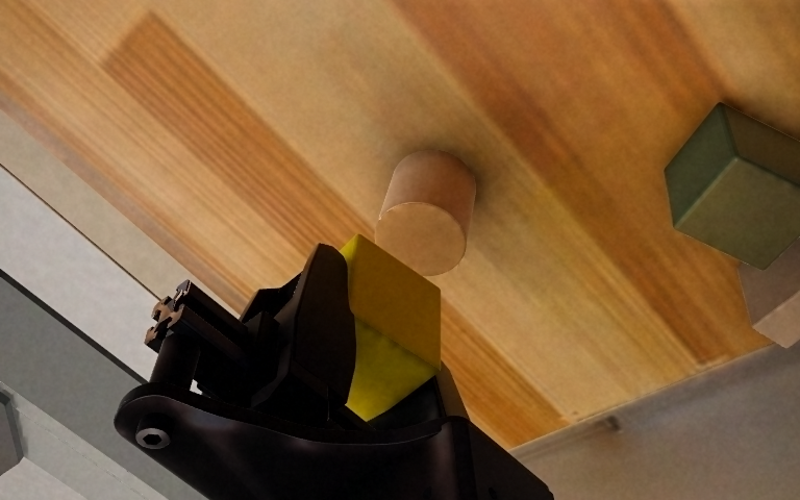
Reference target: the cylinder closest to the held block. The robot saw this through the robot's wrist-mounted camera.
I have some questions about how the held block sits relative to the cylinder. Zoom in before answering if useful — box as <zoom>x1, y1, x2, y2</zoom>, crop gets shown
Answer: <zoom>160, 90, 510, 440</zoom>
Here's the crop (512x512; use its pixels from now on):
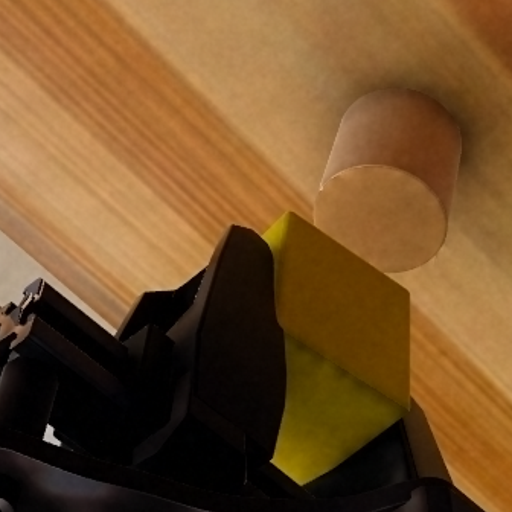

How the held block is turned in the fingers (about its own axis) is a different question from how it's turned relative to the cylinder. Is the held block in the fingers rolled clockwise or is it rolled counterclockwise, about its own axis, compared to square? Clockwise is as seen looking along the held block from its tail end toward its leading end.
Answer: Counterclockwise

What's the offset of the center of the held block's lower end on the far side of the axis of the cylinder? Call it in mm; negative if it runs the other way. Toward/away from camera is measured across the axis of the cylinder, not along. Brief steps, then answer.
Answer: Leading end at [299, 296], cylinder at [379, 222]
Gap along the axis ≈ 35.2 mm
Pushed straight on, it lands at [335, 181]
Its miss has a component of 27.3 px to the near side
Scale that way ≈ 3.9 px/mm
Offset = 27.3 / 3.9 = 7.0 mm
Final answer: -7.0

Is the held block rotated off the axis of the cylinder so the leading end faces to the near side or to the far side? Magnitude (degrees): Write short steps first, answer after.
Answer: Leading end at [299, 296]
20 mm back along its center line: [289, 378]
If it were straight, that would be at [274, 377]
The difference has a component of 2.6 px to the near side
At about 4.19 px/mm, that's 2.6 / 4.19 = 0.6 mm
Its tail end leans asin(0.6 / 20) = 2° that way, so its leading end points to the far side
Final answer: 2 degrees to the far side

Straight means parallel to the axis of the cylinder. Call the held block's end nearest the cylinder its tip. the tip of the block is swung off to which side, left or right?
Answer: left

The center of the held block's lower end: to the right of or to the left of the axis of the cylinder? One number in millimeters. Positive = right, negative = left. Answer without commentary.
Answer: -10.7

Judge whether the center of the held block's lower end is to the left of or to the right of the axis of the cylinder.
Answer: Left

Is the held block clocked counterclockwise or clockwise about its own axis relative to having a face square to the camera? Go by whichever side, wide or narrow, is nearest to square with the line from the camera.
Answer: Clockwise

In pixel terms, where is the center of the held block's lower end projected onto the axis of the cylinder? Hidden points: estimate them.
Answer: [349, 340]
